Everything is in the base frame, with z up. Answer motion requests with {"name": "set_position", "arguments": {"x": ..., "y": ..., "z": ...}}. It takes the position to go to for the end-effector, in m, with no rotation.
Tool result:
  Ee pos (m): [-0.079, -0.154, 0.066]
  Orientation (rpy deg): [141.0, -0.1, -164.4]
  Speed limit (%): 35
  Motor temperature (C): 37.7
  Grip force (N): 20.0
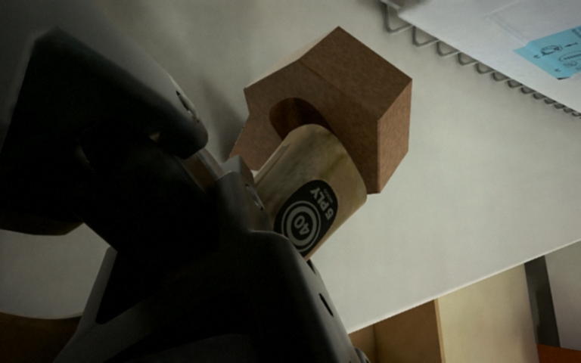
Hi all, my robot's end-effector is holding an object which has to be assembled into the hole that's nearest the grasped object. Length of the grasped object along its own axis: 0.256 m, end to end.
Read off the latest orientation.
[141.0, -0.1, -164.4]

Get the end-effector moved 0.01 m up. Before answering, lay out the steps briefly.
Now at [-0.079, -0.154, 0.066]
Move by [0.000, 0.000, 0.010]
x: -0.079 + 0.000 = -0.079
y: -0.154 + 0.000 = -0.154
z: 0.066 + 0.010 = 0.076
=> {"name": "set_position", "arguments": {"x": -0.079, "y": -0.154, "z": 0.076}}
